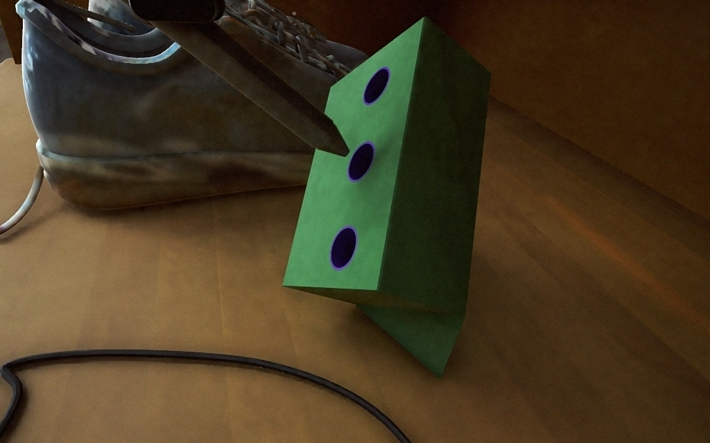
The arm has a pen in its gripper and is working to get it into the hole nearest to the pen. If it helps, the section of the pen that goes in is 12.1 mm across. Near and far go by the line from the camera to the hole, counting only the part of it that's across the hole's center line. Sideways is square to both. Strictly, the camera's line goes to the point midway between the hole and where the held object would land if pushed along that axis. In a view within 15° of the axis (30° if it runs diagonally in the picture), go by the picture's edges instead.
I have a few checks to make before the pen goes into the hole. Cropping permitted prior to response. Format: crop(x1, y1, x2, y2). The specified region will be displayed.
crop(240, 40, 420, 220)
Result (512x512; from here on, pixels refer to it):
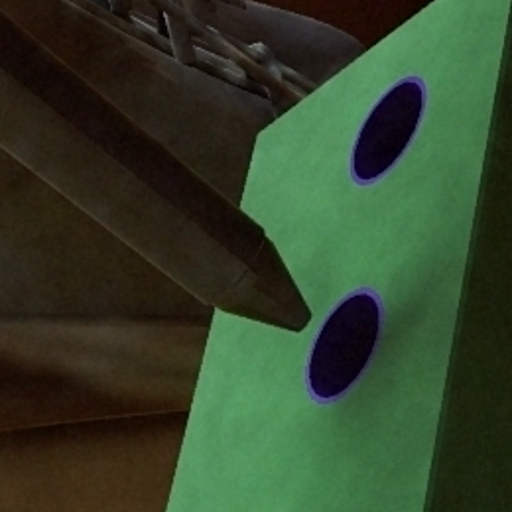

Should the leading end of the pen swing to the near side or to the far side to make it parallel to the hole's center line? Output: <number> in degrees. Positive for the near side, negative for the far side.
-8

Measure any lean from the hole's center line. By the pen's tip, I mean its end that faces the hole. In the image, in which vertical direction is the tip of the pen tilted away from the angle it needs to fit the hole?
Down

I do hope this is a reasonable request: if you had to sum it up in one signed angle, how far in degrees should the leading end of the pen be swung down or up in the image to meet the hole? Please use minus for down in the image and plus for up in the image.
+11°

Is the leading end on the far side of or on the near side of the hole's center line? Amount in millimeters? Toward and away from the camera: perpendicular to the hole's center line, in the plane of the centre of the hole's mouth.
0 mm
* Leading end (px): (306, 324)
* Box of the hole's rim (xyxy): [309, 293, 378, 397]
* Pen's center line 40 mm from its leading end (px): (50, 119)
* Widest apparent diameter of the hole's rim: 113 px
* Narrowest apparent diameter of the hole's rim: 54 px
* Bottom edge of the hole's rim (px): (318, 395)
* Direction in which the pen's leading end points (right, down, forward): [0.74, 0.52, 0.43]
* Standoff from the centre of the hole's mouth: 6 mm
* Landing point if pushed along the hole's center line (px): (344, 344)
